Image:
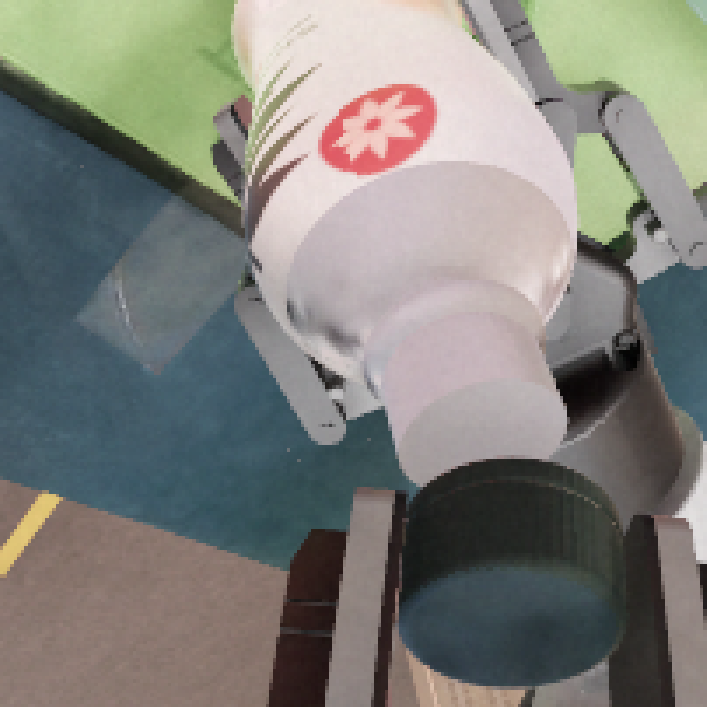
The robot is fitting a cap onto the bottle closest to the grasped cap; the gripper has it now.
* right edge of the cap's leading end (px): [621, 518]
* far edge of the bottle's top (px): [499, 487]
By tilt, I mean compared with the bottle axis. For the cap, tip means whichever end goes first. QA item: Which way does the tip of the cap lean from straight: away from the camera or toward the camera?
The tip leans 11° away from the camera.
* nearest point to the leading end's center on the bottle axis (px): [514, 531]
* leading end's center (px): [511, 533]
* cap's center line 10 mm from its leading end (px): [512, 589]
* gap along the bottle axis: 17 mm
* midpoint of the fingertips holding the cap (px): [514, 577]
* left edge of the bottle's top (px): [401, 469]
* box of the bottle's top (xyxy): [398, 380, 567, 494]
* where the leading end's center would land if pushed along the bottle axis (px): [482, 443]
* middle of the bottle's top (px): [484, 441]
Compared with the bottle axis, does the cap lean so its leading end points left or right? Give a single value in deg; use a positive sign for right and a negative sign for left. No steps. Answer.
13
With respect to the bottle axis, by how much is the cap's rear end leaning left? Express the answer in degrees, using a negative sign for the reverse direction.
13
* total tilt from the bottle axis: 17°
